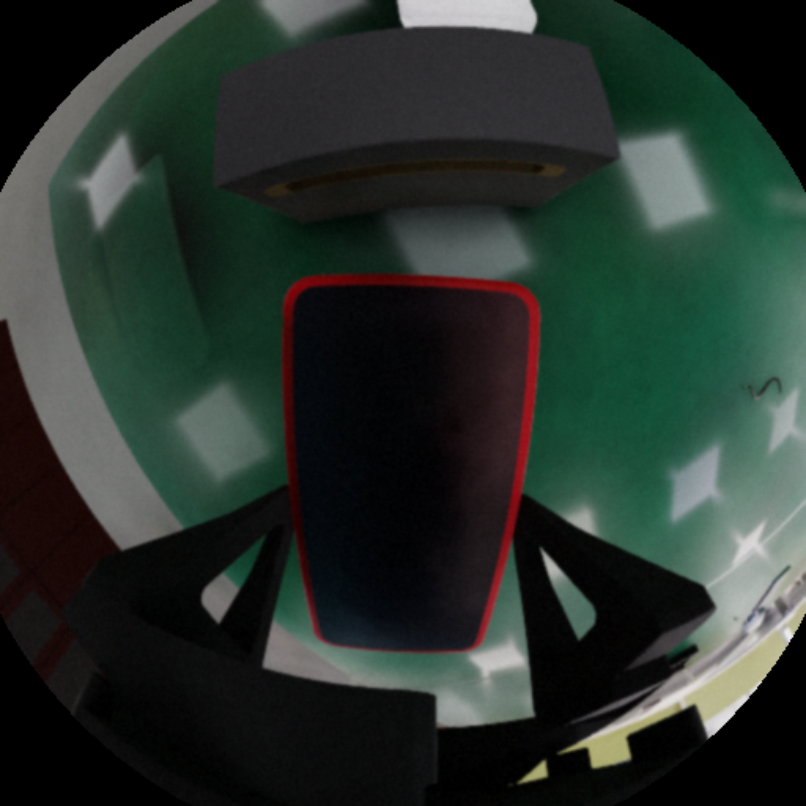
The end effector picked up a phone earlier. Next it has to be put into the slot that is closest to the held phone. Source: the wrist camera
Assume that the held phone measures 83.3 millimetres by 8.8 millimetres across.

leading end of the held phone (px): (412, 276)
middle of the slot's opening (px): (413, 167)
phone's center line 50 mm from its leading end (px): (406, 431)
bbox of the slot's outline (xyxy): [284, 160, 541, 191]
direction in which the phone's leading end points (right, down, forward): [0.03, -0.98, -0.18]
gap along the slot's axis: 36.2 mm
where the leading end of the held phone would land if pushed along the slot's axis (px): (403, 170)

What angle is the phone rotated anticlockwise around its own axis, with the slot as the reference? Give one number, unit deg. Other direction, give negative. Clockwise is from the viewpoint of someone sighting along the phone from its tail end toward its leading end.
-2

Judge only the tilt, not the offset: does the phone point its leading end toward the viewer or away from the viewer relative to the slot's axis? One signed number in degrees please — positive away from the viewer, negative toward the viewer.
11

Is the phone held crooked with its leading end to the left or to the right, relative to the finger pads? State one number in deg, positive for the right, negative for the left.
0

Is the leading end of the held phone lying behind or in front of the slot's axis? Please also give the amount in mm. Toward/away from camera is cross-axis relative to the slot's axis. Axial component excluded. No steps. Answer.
behind, 1.6 mm

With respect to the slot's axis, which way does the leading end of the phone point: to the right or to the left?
right

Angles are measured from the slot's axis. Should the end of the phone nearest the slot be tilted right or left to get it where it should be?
left
